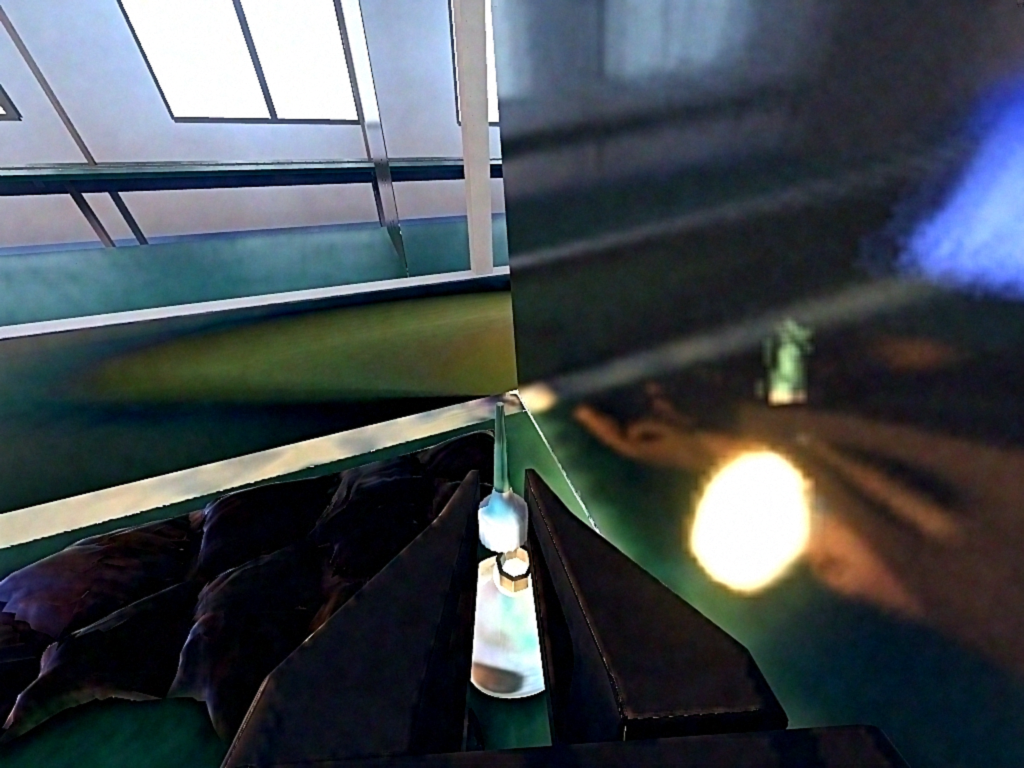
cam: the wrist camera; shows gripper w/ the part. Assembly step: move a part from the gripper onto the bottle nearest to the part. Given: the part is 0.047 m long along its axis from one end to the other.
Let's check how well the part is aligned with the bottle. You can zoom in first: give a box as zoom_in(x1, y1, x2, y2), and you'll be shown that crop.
zoom_in(420, 440, 630, 650)
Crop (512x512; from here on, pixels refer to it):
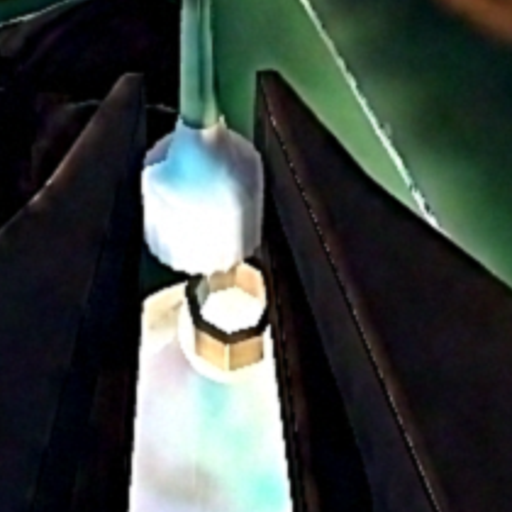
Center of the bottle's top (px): (232,294)
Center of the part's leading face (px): (203,224)
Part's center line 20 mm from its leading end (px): (199,104)
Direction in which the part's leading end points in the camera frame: [0.01, 0.91, 0.41]
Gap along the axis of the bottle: 4 mm
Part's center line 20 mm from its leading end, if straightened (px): (201,132)
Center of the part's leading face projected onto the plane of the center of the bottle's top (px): (204,240)

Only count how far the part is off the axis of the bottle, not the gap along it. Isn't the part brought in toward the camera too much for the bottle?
No

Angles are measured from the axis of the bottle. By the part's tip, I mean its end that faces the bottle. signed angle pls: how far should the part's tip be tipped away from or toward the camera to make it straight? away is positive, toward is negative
+12°

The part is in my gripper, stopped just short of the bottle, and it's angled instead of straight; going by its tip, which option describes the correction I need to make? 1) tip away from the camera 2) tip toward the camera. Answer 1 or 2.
1
